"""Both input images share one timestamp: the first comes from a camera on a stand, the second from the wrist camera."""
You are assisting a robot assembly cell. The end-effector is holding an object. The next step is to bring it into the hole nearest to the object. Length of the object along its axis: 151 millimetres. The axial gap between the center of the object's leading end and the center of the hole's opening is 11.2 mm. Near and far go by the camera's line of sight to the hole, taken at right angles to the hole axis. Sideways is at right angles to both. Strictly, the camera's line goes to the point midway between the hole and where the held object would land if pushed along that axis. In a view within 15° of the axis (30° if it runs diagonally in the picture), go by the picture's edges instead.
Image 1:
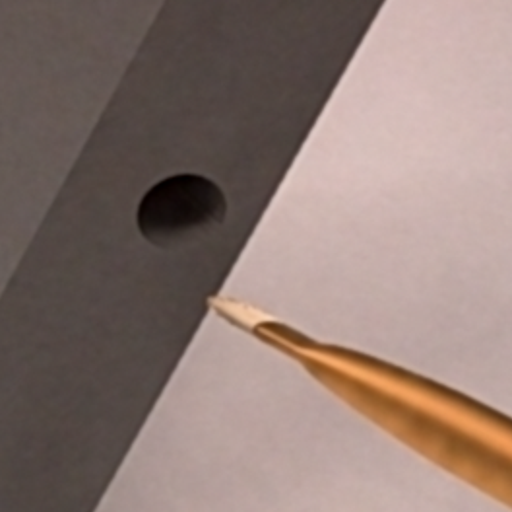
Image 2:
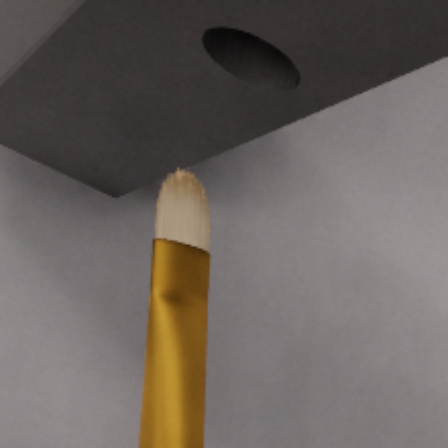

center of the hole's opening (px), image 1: (181, 212)
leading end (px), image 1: (211, 299)
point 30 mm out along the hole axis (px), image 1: (359, 376)
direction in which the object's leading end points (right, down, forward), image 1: [-0.72, -0.40, 0.56]
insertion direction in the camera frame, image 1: [-0.56, -0.53, 0.64]
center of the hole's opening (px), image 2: (251, 60)
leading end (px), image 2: (187, 168)
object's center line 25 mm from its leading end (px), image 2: (174, 404)
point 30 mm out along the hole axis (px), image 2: (174, 350)
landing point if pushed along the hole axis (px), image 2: (215, 60)
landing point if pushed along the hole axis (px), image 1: (147, 238)
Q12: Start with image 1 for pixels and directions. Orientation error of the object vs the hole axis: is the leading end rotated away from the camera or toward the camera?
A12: toward
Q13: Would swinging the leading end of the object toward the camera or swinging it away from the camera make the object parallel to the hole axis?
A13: away
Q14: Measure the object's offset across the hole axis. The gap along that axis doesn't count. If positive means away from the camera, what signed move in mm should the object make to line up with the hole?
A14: +1 mm
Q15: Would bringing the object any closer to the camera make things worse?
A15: Yes
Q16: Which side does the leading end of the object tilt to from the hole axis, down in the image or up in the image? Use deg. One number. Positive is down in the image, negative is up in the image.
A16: 12
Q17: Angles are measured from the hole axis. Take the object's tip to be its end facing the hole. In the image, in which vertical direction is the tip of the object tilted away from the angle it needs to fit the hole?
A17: Down
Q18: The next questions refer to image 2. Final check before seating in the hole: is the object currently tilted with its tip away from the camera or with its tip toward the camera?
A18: It is tilted with its tip 5° away from the camera.
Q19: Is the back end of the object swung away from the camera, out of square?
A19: No
